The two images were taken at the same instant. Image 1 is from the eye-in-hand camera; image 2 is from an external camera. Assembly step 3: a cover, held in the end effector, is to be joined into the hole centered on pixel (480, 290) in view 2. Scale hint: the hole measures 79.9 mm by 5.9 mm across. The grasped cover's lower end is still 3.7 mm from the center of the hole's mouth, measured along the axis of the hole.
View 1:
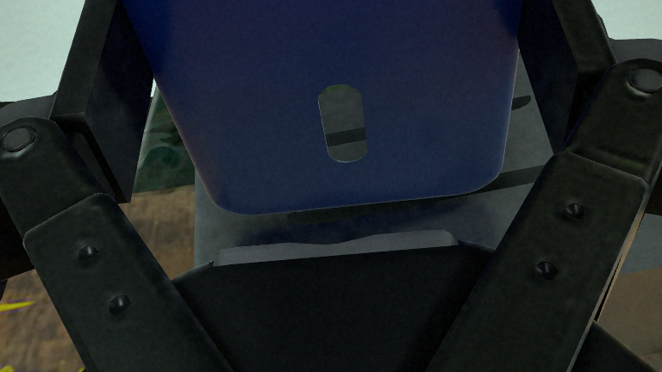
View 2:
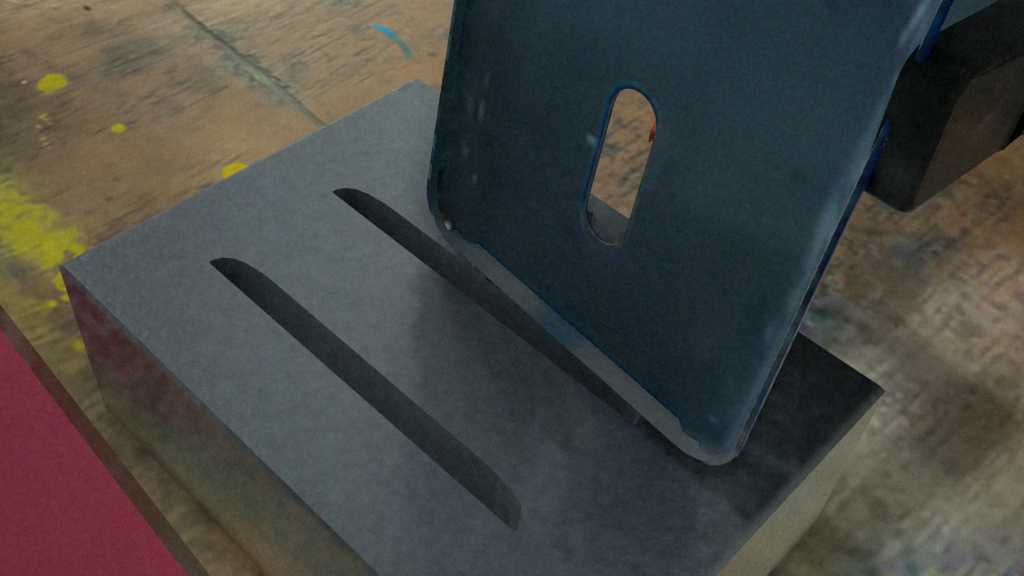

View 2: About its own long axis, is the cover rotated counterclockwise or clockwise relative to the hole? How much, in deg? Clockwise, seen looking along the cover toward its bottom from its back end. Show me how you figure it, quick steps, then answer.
Across its bottom, its midline runs from (443, 228) to (708, 463)
Matched to the hole, that would run from (429, 234) to (721, 452)
So it's rolled about 6° clockwise
Final answer: 6° clockwise
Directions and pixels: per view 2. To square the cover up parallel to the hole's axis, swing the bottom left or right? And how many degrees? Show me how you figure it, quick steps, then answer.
Bottom at (564, 335)
50 mm back along its center line: (632, 94)
If it were straight, that would be at (603, 111)
The difference has a component of 28.5 px right
At about 6.79 px/mm, that's 28.5 / 6.79 = 4.2 mm
Its back end leans asin(4.2 / 50) = 5° that way, so its bottom points left
Final answer: 5° right
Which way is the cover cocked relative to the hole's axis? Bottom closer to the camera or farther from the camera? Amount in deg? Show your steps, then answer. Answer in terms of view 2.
If it were straight, the cover would be seen about 41° from end-on
It's seen about 48° from end-on
Its back end leans 48 - 41 = 7° farther from the camera, so its bottom points closer to the camera
Final answer: 7° closer
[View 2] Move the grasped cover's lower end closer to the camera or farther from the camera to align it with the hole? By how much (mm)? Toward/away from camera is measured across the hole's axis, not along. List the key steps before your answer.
View 2: bottom at (564, 335), hole at (480, 290)
View 1: bottom at (356, 201), hole at (427, 195)
Let g be the gap along the axis, d the offset away from view 2's camera, and s the offset to the right in view 2
s ≈ 16.3 mm
In view 2 it looks -6.7 mm out along the axis: 0.68 g + 0.73 d - 0.04 s = -6.7
In view 1 it looks -0.8 mm out along the axis: 0.67 g - 0.49 d - 0.56 s = -0.8
Solving: g = 3.8 mm, d = -11.8 mm
Final answer: 11.8 mm farther
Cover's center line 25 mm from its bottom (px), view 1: (347, 145)
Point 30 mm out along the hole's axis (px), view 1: (423, 114)
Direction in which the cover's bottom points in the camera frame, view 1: [0.12, 0.57, 0.81]
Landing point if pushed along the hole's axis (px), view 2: (562, 348)
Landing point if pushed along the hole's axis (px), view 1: (357, 210)
